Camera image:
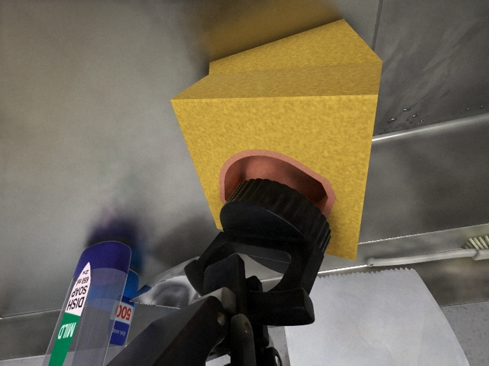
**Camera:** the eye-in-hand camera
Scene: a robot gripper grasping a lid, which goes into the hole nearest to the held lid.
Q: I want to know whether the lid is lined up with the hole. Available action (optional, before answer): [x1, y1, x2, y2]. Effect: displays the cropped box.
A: [150, 70, 380, 300]
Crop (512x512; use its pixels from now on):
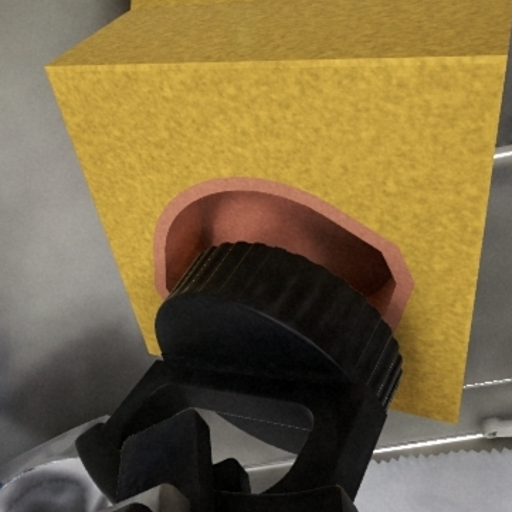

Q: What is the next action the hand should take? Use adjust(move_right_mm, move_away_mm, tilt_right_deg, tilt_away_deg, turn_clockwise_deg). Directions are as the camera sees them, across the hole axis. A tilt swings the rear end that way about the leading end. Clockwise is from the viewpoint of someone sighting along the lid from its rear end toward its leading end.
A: adjust(-10.8, -4.8, 6, -7, 0)
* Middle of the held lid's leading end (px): (287, 328)
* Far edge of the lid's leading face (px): (263, 376)
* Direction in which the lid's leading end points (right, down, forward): [0.51, -0.65, 0.57]
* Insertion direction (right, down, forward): [0.40, -0.62, 0.68]
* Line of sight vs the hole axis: 48 deg
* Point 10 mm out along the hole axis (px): (255, 308)
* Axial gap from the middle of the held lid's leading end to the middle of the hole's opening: 0.76 cm
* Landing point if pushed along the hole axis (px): (295, 311)
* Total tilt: 9 deg
